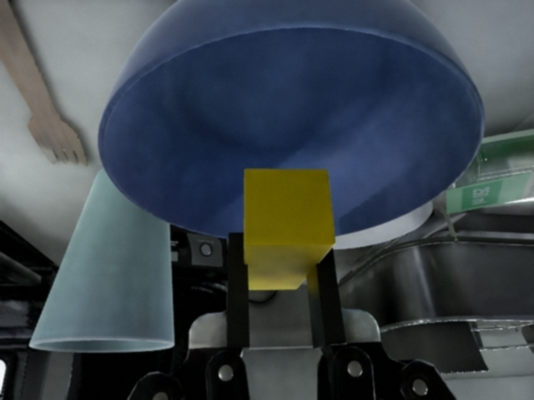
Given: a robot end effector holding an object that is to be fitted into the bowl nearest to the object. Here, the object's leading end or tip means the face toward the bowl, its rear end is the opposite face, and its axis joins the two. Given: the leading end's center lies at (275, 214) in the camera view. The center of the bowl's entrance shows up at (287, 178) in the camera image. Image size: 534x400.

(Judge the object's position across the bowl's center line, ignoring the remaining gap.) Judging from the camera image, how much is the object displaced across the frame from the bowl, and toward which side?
6 mm toward the left
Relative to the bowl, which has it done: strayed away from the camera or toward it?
toward
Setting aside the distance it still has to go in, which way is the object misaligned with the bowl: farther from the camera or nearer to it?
Nearer
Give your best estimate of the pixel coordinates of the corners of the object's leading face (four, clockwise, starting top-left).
(244, 167), (328, 168), (294, 242), (244, 242)
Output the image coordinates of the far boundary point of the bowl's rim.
(289, 239)
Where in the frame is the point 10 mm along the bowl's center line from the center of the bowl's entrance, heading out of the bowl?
(288, 196)
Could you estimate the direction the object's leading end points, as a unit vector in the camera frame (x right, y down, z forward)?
[-0.02, -0.92, 0.39]
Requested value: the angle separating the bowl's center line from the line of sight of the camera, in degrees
59.2
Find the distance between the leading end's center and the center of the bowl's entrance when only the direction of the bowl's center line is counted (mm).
27
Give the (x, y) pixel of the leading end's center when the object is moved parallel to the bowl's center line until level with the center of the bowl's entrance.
(272, 160)
